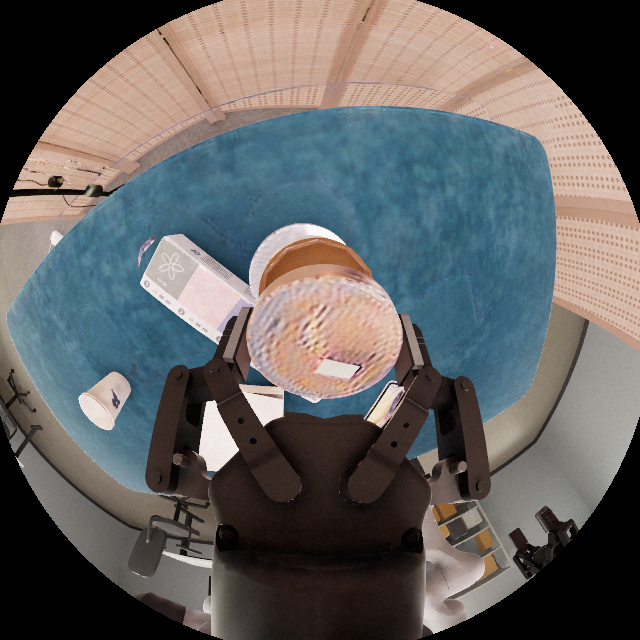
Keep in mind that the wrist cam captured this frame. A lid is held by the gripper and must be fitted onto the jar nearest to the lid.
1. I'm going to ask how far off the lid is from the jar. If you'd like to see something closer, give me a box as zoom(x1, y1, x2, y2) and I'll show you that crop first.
zoom(210, 130, 510, 430)
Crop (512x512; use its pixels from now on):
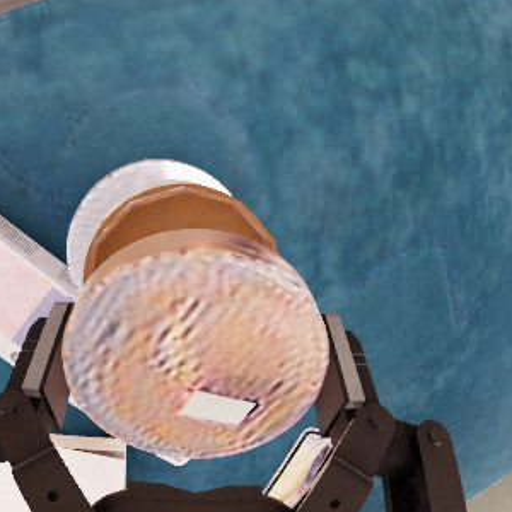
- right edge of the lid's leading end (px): (318, 317)
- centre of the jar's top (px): (186, 292)
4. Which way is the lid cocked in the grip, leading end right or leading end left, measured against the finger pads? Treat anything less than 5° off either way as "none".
none
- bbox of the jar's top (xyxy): [83, 188, 284, 381]
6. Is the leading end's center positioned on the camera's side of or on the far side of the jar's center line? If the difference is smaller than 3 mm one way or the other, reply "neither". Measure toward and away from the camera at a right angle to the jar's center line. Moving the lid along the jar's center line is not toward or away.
far side
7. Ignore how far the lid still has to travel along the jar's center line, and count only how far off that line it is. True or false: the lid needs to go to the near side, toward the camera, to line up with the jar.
True
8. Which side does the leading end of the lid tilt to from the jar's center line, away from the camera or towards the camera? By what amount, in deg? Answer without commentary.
8° towards
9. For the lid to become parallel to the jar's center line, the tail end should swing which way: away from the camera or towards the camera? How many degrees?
8° towards
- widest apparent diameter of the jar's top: 202 px
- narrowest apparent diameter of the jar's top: 189 px
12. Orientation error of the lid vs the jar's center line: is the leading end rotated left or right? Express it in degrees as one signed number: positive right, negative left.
+11
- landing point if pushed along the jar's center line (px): (187, 324)
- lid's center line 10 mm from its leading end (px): (195, 367)
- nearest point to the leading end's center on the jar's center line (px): (194, 313)
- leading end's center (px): (195, 347)
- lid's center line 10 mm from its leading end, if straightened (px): (200, 362)
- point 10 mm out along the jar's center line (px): (190, 301)
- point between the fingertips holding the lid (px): (196, 315)
